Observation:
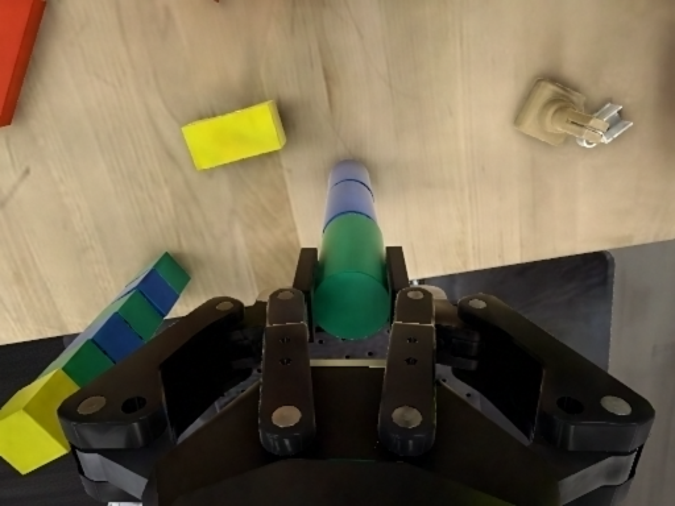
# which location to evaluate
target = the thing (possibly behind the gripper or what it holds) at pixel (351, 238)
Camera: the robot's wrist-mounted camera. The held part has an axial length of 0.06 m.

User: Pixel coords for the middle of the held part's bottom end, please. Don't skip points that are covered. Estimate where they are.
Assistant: (352, 241)

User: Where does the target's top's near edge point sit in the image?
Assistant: (349, 210)

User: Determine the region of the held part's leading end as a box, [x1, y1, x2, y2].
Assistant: [322, 213, 383, 268]

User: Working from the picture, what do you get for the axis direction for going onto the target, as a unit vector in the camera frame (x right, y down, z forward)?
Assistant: [0.01, -0.39, 0.92]

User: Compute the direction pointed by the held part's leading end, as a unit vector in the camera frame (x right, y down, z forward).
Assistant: [0.04, -0.42, 0.91]

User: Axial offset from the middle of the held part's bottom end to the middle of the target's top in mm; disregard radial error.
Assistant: 10.2 mm

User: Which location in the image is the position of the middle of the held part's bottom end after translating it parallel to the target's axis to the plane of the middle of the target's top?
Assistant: (352, 234)

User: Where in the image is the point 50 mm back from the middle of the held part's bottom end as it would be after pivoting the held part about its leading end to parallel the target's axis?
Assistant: (355, 290)

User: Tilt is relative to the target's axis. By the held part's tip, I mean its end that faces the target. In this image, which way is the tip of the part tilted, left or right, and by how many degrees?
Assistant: Right, 2 degrees

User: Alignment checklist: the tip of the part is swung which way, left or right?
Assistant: right

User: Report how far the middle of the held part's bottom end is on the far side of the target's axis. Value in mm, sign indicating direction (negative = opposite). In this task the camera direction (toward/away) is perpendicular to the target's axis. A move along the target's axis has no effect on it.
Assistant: -2.4

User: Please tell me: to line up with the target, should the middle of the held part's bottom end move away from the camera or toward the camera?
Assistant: Away

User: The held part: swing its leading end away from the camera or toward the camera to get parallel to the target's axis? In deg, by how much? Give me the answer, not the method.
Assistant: Away, 2°
